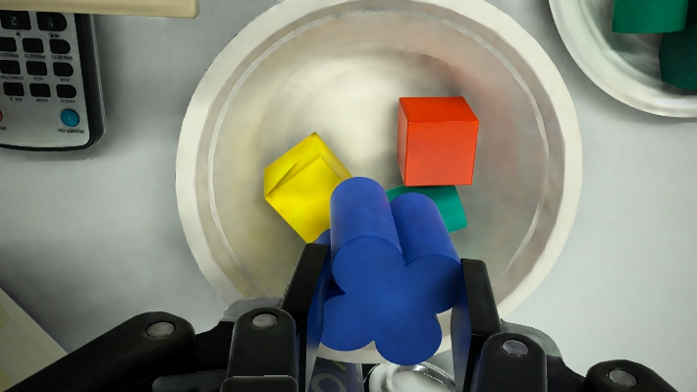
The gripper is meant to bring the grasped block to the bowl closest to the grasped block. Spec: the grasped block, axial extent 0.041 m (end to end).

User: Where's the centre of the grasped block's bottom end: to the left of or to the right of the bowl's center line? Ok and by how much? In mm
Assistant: 5.7 mm left
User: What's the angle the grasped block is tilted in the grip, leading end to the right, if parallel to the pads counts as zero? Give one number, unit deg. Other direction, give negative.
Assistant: -8
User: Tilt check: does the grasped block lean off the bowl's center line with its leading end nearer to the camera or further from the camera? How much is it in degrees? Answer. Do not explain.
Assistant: 2° nearer
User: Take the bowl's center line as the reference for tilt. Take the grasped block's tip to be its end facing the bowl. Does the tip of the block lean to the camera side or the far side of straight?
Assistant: It leans to the camera side, by 2°.
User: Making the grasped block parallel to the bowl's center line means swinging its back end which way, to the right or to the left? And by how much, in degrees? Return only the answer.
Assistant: 1° right
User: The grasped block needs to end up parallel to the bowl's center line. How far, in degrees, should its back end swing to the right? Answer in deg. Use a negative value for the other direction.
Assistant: +1
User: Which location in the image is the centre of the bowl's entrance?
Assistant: (382, 194)
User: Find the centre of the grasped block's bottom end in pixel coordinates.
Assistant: (375, 234)
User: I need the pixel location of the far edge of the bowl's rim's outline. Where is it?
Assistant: (418, 344)
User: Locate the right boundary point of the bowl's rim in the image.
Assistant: (563, 150)
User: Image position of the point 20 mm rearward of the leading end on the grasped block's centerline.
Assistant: (381, 265)
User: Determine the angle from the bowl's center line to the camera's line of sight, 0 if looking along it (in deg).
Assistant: 21
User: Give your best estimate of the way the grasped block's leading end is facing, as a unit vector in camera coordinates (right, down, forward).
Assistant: [-0.07, -0.42, 0.91]
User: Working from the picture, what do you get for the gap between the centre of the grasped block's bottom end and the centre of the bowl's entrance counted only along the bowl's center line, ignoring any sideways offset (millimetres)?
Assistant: 34.2
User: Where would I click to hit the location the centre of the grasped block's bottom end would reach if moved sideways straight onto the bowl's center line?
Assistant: (393, 231)
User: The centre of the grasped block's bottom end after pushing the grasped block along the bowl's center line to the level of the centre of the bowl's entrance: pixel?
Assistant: (368, 197)
